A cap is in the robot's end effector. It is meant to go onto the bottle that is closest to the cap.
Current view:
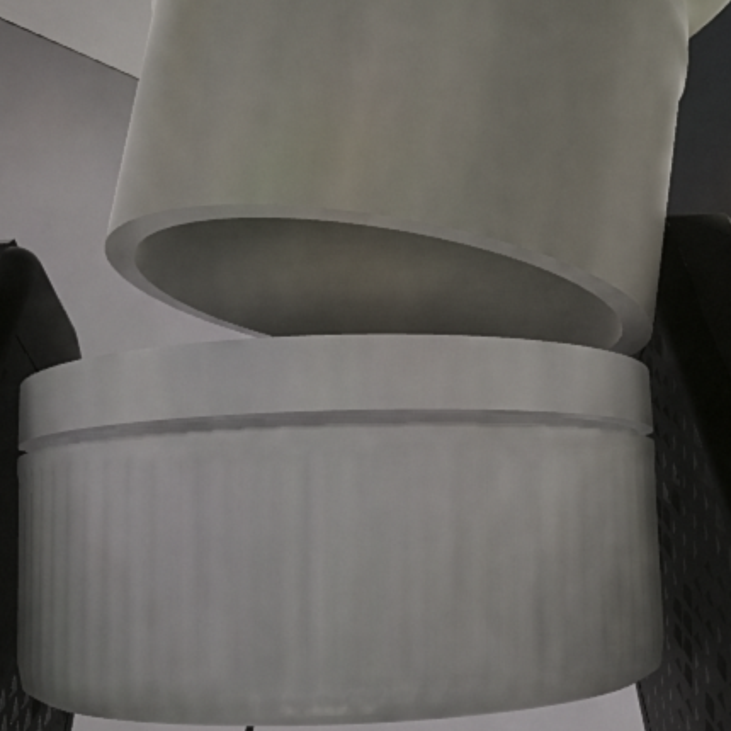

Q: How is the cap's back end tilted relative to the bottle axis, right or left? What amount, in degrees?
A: Right, 11 degrees
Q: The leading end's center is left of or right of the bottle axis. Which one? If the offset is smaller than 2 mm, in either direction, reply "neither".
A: neither
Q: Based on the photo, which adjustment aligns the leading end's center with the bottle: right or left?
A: Right
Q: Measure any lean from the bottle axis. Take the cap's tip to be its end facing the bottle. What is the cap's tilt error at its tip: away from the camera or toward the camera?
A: The tip is off by 2° toward the camera.
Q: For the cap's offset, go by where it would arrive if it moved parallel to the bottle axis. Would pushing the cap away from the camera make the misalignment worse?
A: Yes
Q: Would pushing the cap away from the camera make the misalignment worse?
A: Yes
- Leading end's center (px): (338, 392)
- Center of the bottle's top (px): (376, 307)
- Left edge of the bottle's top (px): (106, 263)
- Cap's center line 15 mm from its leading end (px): (344, 632)
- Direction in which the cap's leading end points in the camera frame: [-0.03, -0.98, 0.18]
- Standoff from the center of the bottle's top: 5.0 mm
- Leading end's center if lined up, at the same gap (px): (363, 385)
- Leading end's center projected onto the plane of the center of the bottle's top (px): (351, 318)
